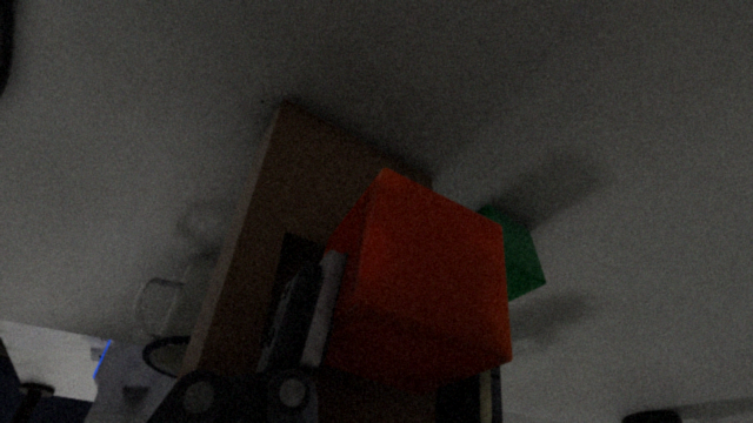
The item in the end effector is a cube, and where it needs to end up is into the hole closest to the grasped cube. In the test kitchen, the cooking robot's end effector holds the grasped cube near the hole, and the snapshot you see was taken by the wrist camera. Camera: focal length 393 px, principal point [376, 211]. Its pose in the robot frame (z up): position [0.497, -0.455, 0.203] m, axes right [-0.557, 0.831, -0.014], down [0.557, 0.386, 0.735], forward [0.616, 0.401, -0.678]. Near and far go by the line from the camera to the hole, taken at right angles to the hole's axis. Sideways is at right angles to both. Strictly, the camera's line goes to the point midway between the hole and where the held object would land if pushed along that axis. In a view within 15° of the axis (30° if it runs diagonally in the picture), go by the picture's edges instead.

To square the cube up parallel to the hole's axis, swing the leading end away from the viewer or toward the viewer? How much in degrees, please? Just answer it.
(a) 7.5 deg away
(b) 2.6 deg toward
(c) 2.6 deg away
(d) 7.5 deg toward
d
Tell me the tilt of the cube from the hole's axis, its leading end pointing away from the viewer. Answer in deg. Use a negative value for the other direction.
7.5
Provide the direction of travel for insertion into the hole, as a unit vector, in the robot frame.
[1.00, 0.00, 0.00]
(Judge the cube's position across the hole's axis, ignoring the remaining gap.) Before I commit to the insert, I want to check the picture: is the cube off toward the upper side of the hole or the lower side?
It's off toward the lower side in the picture.
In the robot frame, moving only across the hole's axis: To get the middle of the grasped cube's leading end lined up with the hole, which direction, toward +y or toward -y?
-y
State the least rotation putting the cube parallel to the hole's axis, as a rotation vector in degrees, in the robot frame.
[0, -5, -6]
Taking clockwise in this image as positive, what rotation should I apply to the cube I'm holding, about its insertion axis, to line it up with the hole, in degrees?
-6.0°
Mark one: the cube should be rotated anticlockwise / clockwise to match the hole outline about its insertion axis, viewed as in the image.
anticlockwise
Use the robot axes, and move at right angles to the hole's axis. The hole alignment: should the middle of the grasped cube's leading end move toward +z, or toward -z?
-z
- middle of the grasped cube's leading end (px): [370, 312]
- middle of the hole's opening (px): [332, 302]
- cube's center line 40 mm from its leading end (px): [427, 268]
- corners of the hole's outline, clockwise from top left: [285, 230], [384, 269], [384, 380], [259, 348]
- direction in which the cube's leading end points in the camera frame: [-0.46, 0.53, 0.71]
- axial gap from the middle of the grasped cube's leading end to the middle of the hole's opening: 15.4 mm
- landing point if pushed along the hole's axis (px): [350, 327]
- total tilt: 7.6 deg
